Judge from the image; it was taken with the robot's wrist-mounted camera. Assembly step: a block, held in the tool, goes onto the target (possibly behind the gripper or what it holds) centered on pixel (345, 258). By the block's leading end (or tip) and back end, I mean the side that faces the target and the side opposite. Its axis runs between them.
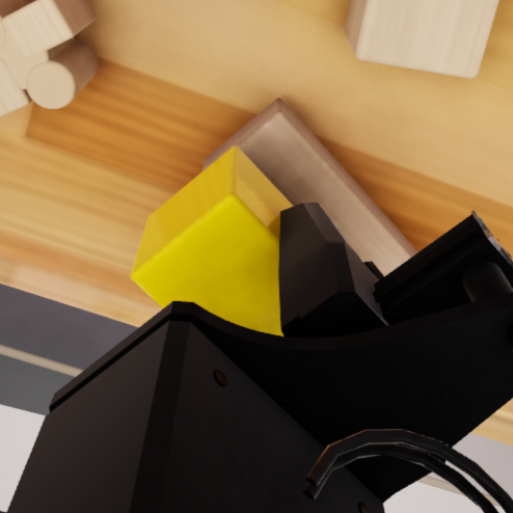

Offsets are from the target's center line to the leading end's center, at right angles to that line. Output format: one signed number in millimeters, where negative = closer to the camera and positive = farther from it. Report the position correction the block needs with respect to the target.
9
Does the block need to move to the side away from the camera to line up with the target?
Yes
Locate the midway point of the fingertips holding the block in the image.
(267, 283)
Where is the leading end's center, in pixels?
(272, 264)
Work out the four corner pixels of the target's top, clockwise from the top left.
(197, 178), (280, 109), (480, 332), (400, 385)
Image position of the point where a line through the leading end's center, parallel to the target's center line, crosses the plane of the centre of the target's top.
(271, 236)
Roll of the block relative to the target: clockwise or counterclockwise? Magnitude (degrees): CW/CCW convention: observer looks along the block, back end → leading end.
0 degrees
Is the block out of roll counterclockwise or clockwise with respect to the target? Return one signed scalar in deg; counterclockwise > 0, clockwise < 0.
0
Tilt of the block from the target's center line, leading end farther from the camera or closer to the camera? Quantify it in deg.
1 degree closer
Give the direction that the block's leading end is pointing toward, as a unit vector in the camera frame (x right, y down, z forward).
[0.00, -0.39, 0.92]
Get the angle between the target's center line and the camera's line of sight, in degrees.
29
